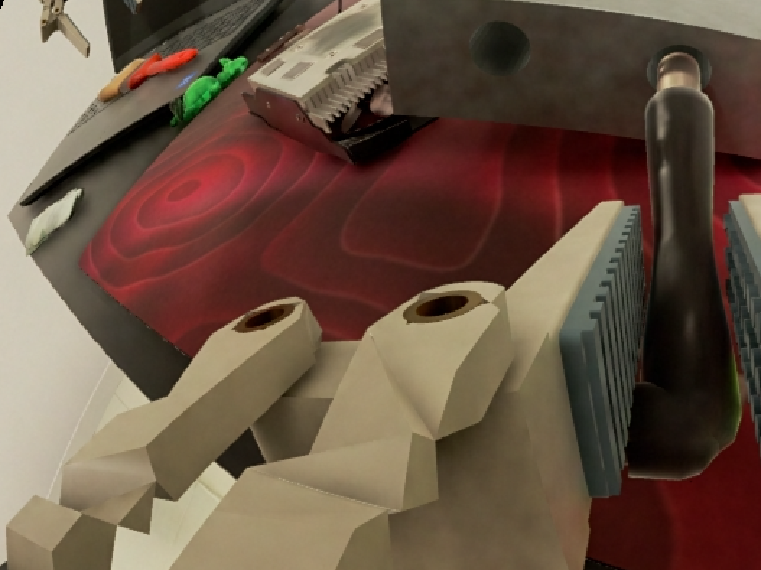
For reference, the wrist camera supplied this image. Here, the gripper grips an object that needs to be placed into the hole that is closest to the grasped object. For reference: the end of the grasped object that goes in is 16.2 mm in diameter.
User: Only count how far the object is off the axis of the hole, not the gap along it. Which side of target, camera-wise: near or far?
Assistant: Near.

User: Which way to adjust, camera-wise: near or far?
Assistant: Far.
